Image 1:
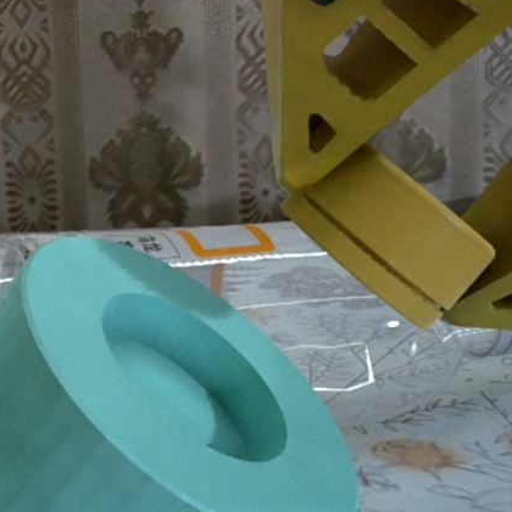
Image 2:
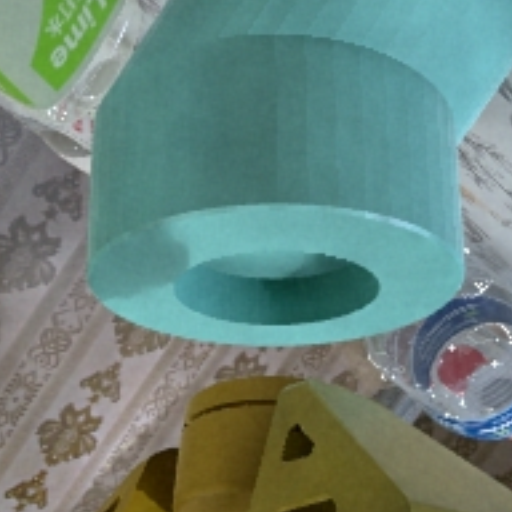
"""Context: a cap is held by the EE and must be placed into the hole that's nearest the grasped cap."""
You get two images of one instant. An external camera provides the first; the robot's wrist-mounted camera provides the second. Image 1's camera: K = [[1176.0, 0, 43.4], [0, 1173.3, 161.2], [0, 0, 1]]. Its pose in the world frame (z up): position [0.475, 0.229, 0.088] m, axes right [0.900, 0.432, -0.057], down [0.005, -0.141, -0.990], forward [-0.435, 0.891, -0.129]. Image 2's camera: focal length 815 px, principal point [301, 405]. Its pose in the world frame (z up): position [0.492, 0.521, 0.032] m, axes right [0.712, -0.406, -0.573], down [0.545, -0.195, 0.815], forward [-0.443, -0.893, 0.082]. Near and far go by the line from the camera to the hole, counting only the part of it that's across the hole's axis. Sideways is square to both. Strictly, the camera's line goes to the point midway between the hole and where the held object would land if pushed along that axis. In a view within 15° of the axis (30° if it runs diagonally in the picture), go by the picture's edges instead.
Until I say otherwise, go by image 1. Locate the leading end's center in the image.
[351, 267]
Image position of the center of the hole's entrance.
[195, 372]
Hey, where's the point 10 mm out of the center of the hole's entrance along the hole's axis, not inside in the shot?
[233, 328]
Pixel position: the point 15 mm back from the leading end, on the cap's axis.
[416, 195]
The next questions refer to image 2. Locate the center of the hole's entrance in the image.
[277, 292]
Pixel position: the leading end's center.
[285, 421]
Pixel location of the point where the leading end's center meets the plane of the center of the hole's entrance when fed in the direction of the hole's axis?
[282, 258]
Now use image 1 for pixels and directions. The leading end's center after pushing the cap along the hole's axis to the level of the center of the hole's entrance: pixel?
[252, 378]
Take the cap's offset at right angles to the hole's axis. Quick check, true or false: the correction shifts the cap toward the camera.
True
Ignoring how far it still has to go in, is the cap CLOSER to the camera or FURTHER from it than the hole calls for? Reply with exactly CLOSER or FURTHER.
FURTHER
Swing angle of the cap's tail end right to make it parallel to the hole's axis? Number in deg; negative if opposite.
-1
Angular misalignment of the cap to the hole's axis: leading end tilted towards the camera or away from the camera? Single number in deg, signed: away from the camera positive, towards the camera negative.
-14
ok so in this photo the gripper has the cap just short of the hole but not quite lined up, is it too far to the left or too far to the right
too far to the right
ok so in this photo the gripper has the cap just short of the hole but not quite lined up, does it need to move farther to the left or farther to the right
farther to the left
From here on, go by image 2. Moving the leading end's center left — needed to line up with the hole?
yes
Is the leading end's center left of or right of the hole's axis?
right
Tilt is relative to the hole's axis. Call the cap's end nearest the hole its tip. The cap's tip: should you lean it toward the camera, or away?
toward
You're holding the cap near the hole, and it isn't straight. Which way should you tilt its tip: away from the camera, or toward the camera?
toward
